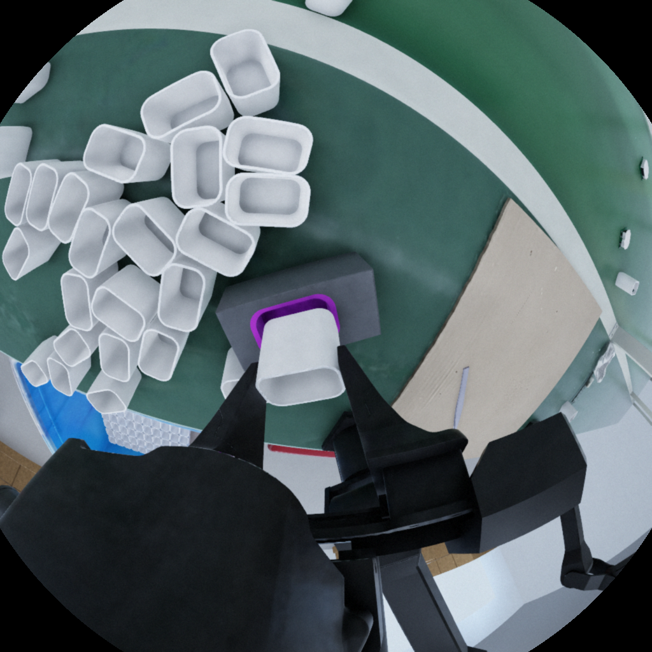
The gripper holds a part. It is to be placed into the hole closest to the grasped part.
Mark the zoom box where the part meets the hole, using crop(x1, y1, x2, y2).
crop(240, 260, 410, 430)
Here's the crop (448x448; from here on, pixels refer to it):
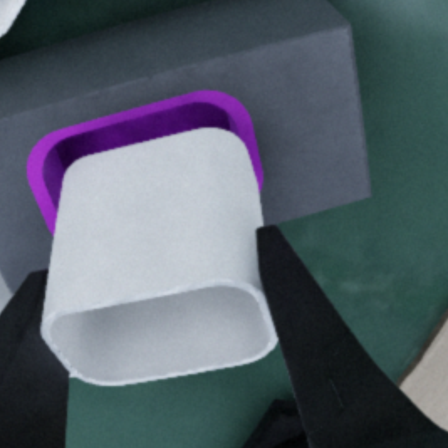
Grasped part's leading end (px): (160, 185)
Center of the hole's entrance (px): (146, 177)
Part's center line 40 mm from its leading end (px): (160, 331)
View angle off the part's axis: 43°
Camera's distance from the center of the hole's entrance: 16.2 cm
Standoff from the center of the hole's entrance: 5.2 mm
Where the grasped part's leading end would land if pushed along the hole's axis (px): (159, 173)
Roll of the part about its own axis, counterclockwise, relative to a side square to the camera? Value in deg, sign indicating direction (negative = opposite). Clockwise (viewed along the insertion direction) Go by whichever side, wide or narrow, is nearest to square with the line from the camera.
18
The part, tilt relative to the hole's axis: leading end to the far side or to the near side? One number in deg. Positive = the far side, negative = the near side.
-10
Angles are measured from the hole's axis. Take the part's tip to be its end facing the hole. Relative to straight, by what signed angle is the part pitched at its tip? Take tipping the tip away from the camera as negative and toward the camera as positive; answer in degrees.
+10°
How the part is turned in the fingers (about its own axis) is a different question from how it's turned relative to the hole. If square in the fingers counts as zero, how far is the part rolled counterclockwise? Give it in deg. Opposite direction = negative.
1
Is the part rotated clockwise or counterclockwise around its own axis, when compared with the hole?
Counterclockwise
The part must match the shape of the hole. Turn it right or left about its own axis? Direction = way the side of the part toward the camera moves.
Right
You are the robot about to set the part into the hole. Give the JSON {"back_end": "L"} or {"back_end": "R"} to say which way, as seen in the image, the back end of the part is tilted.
{"back_end": "L"}
